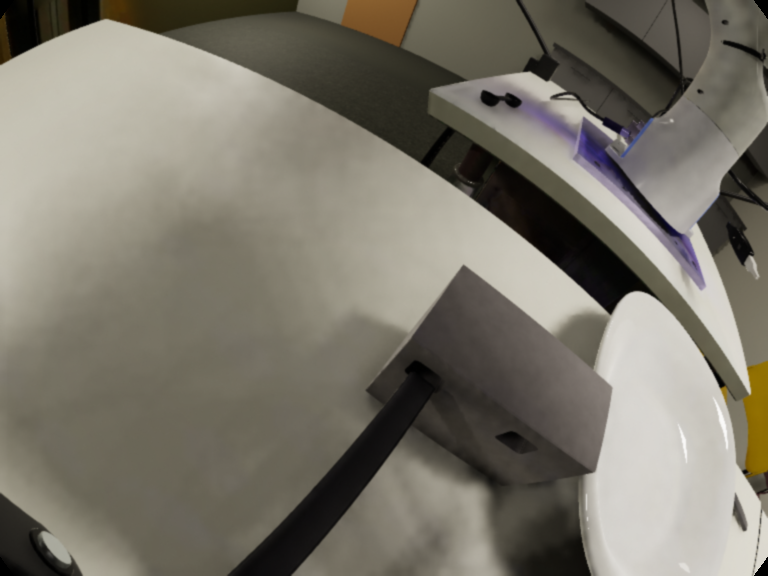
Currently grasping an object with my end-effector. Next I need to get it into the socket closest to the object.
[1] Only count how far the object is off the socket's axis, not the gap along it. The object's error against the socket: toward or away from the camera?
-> Toward

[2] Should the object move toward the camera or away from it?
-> away

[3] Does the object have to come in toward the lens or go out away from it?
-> out

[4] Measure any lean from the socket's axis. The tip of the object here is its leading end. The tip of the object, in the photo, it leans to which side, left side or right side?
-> right

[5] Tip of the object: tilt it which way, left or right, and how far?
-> 2° to the left

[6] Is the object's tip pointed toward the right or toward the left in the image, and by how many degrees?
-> Toward the right, 2°

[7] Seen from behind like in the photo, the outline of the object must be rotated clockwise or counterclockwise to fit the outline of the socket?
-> clockwise

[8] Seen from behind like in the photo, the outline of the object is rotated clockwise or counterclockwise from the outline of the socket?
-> counterclockwise

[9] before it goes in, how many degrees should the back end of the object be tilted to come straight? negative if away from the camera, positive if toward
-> +2°

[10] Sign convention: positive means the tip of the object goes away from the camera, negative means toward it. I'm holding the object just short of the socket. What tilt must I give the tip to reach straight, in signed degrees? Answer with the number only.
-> 2

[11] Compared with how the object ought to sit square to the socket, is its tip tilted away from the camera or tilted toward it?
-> Toward it
